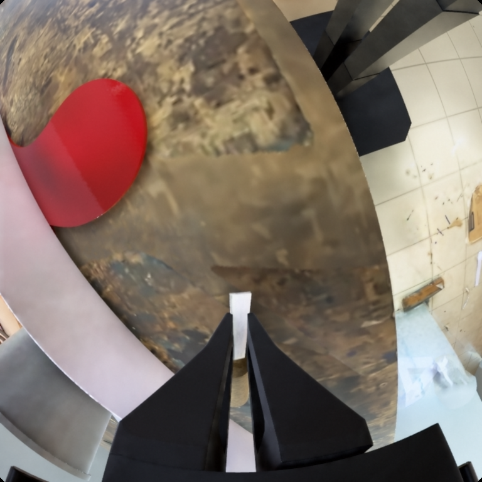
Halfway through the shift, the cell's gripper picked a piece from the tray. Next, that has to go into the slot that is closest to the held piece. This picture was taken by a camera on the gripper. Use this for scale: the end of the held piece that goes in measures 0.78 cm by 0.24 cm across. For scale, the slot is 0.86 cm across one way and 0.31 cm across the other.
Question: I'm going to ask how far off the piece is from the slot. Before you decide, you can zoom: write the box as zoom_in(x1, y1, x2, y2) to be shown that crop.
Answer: zoom_in(180, 300, 280, 400)
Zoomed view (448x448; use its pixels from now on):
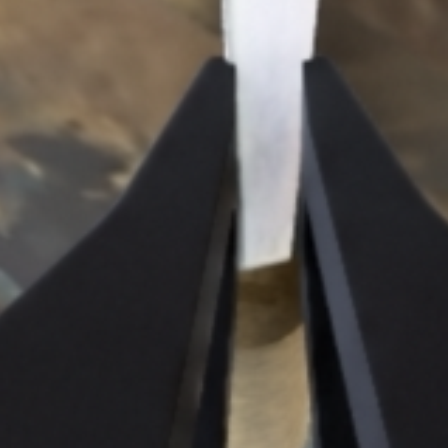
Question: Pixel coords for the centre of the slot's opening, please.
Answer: (242, 291)
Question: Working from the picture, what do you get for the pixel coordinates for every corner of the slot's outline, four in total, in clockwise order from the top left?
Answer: (208, 276), (280, 286), (276, 306), (203, 296)
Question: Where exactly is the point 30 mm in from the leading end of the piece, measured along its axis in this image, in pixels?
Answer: (267, 37)
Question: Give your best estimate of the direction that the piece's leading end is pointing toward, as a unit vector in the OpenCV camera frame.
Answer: [-0.02, 0.98, 0.20]
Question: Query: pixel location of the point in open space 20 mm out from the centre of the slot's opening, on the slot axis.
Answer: (239, 180)
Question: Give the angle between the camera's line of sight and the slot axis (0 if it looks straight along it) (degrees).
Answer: 36°
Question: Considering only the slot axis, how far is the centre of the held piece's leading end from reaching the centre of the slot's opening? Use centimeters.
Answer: 0.5 cm
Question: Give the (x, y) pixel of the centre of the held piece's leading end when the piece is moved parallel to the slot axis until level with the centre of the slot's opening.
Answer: (262, 290)
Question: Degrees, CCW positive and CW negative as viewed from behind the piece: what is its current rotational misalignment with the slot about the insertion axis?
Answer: 17°
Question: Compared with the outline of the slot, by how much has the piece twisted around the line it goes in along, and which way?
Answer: Anticlockwise, 17°.
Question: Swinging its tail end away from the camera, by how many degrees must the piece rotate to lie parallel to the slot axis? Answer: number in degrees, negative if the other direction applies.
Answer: -12
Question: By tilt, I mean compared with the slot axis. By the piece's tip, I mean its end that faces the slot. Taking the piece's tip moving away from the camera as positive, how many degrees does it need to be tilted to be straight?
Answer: 12°
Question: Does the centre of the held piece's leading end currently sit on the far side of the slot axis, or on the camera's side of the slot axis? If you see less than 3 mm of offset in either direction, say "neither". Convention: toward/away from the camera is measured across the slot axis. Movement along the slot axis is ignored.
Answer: neither
